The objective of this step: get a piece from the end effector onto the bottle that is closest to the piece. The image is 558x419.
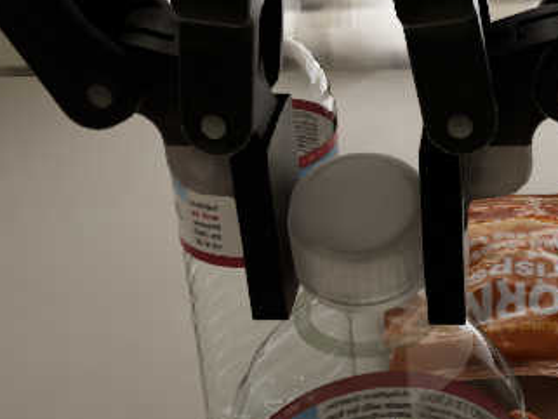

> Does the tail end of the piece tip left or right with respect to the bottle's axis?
left
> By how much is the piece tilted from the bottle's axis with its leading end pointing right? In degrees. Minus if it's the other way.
2
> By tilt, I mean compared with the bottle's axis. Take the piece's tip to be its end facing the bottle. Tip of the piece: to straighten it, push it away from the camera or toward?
Toward
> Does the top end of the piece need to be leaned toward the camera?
No
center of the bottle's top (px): (368,303)
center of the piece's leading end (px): (366,251)
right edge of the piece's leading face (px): (438,242)
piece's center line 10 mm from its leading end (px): (361,217)
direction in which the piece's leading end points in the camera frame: [0.05, 0.80, 0.60]
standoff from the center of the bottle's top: 11.7 mm
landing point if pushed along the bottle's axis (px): (370,303)
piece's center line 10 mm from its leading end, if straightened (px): (362,206)
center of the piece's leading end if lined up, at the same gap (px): (364,251)
